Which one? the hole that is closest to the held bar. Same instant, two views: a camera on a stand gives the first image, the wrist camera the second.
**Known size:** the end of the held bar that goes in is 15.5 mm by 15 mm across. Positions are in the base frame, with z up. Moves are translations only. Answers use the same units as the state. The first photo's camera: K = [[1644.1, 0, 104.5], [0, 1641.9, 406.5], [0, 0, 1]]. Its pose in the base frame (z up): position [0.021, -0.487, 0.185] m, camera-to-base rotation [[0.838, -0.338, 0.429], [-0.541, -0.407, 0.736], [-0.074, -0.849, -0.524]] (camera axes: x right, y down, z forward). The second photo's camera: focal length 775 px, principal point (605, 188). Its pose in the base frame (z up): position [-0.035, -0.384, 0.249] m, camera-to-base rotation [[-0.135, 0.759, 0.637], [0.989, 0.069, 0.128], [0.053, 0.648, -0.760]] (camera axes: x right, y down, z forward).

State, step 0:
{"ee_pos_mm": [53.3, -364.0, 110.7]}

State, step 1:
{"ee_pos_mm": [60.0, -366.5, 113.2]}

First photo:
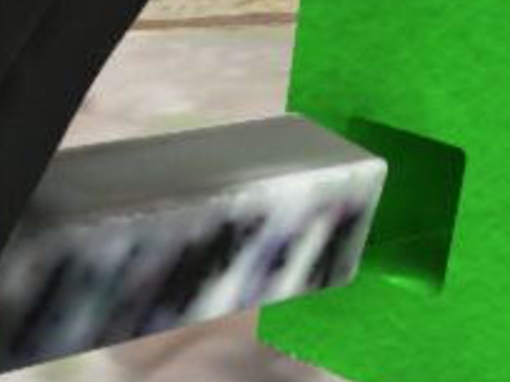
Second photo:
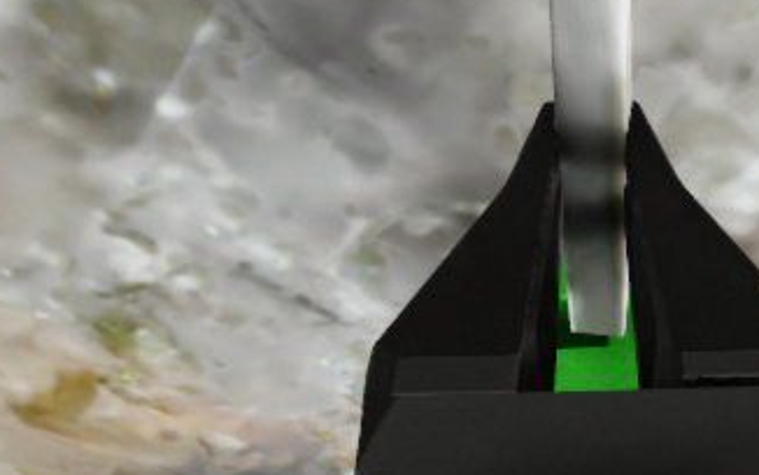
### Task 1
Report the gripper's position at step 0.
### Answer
[53.3, -364.0, 110.7]
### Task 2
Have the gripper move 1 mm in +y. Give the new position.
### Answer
[60.0, -365.5, 113.2]
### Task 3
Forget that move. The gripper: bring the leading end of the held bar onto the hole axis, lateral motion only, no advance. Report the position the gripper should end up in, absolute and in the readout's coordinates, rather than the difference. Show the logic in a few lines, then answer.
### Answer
Now at [60.0, -366.5, 113.2]
Move by [0.8, -5.7, -0.2]
x: 60.0 + 0.8 = 60.8
y: -366.5 - 5.7 = -372.2
z: 113.2 - 0.2 = 113.0
Answer: [60.8, -372.2, 113.0]
